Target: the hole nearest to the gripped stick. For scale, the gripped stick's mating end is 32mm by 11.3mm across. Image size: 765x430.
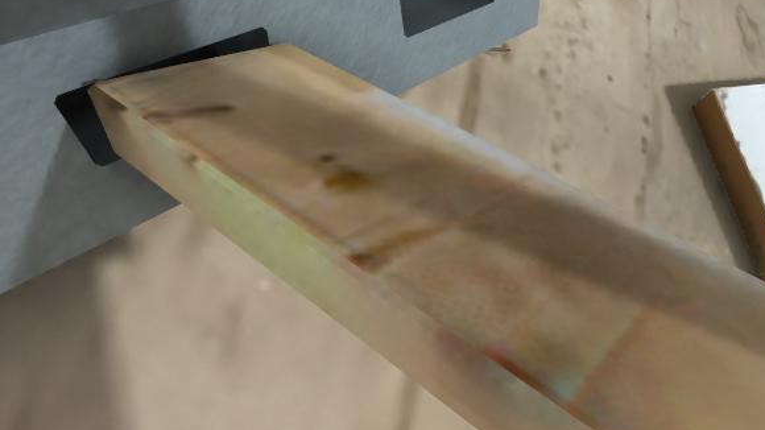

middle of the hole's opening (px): x=184, y=94
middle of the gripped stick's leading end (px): x=205, y=93
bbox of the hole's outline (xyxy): [52, 25, 282, 171]
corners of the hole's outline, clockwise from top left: x=52, y=96, x=265, y=25, x=282, y=91, x=93, y=171
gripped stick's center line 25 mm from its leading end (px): x=307, y=155
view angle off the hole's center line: 33 deg
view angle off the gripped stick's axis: 35 deg
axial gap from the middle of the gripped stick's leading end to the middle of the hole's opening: 0.0014 m
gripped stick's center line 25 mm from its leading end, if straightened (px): x=306, y=153
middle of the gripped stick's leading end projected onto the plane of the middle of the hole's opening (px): x=200, y=90

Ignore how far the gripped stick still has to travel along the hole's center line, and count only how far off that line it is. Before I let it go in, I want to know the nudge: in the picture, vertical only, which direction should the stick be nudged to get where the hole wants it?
Down

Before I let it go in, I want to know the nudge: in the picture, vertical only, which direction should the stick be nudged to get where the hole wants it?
Down

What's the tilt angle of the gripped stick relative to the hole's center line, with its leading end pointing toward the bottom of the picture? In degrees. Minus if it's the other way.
0

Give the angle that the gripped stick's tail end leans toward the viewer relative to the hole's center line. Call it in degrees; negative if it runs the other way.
-1

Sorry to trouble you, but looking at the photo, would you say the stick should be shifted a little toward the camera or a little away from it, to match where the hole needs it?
toward

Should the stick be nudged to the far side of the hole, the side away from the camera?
No

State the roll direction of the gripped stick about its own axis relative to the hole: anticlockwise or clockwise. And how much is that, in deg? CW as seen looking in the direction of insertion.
8 deg clockwise

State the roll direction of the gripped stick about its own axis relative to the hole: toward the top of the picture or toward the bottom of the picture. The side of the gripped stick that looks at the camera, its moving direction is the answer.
up
